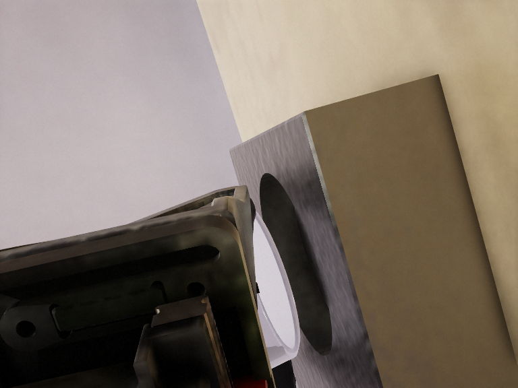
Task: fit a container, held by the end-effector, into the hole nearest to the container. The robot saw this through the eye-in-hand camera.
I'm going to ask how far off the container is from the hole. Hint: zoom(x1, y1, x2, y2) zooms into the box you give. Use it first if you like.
zoom(150, 68, 470, 388)
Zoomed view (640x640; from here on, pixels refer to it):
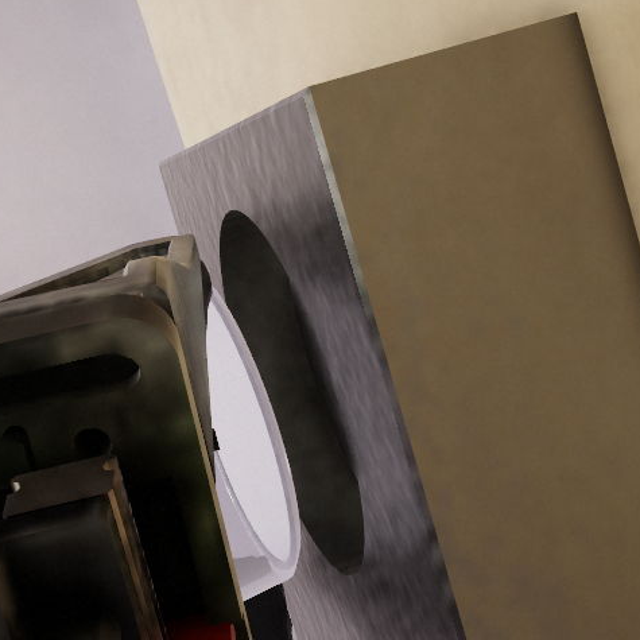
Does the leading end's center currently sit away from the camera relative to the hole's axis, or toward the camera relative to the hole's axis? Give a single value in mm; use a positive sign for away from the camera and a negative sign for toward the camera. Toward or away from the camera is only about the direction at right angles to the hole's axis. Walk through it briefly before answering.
Leading end at (239, 417), hole at (284, 391)
Gap along the axis ≈ 4.2 mm
Pushed straight in, it lands at (263, 409)
Its miss has a component of 26.3 px away from the camera
Scale that way ≈ 1.29 px/mm
Offset = 26.3 / 1.29 = 20.4 mm
So: 20.4
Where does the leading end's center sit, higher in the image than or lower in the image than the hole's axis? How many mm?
Lower, 1.7 mm
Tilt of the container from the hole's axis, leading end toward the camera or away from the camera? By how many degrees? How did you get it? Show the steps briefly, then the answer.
If it were straight, the container would be seen about 80° from end-on
It's seen about 78° from end-on
Its rear end leans 80 - 78 = 2° toward the camera, so its leading end points away from the camera
So: Away, 2 degrees
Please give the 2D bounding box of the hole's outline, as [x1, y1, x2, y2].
[219, 209, 364, 575]
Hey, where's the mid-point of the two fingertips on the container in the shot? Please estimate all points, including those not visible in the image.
(150, 435)
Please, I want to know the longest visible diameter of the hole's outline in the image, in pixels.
383 px
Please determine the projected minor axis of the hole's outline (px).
82 px
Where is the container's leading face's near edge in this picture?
(275, 406)
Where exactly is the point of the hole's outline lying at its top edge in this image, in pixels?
(225, 214)
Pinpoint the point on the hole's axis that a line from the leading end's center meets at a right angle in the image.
(258, 399)
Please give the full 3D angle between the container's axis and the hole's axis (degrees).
2 degrees
